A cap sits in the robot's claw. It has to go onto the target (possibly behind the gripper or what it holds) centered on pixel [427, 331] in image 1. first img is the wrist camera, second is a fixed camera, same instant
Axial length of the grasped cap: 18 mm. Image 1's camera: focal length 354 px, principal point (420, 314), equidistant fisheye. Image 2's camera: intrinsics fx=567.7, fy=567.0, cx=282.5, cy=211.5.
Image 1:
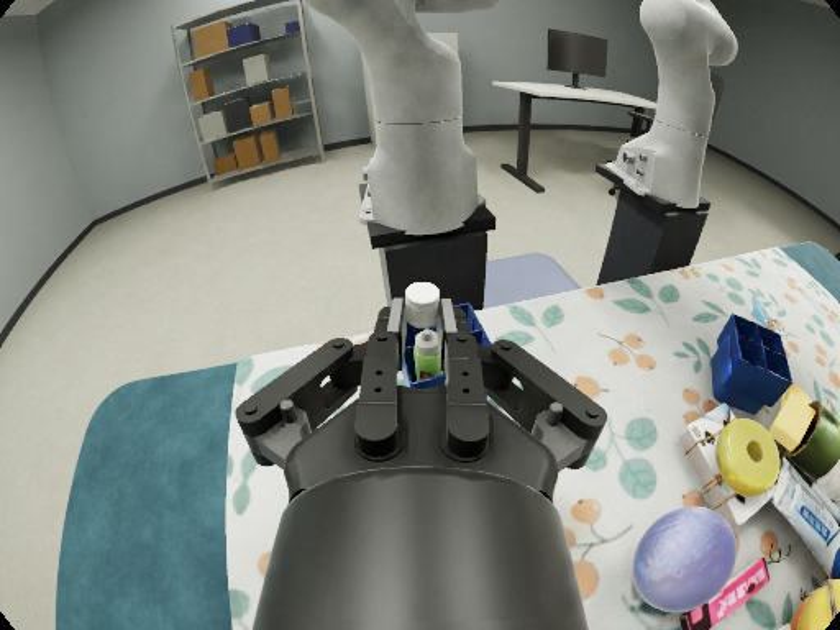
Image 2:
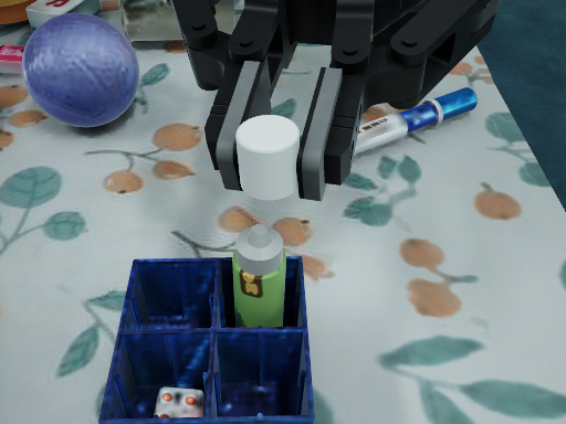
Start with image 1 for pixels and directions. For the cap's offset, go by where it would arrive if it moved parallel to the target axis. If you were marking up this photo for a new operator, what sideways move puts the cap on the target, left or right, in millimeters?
Right, 2 mm

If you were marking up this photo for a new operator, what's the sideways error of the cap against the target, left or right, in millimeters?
Left, 2 mm

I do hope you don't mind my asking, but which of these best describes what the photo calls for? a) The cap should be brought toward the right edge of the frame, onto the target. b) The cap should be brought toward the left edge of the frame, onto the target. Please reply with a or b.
a

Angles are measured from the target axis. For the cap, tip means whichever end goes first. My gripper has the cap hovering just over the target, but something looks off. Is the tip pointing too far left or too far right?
Too far left.

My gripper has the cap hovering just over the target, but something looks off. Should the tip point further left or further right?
Further right.

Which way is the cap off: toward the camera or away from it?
Toward the camera, 5 mm.

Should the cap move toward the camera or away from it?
away

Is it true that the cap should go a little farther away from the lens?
Yes
